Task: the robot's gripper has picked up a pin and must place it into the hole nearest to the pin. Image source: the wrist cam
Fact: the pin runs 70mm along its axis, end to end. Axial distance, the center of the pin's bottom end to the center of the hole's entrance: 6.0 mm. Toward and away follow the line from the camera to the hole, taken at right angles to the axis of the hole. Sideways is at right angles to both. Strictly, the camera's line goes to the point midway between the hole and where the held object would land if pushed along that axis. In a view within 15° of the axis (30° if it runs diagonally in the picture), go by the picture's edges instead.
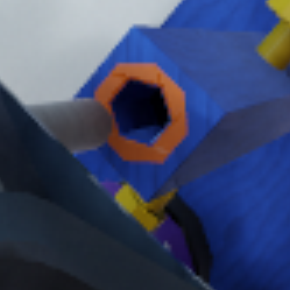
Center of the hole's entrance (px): [139, 111]
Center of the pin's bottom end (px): [99, 121]
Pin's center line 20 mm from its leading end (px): [53, 129]
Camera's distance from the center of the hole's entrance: 18.3 cm
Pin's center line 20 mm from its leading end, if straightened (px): [59, 130]
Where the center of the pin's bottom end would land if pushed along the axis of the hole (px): [110, 119]

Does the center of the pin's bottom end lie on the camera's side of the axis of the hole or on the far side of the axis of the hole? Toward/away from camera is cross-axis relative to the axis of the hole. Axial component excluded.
Far side

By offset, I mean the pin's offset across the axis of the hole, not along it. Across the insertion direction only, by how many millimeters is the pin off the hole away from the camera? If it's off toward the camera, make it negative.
+7.0 mm
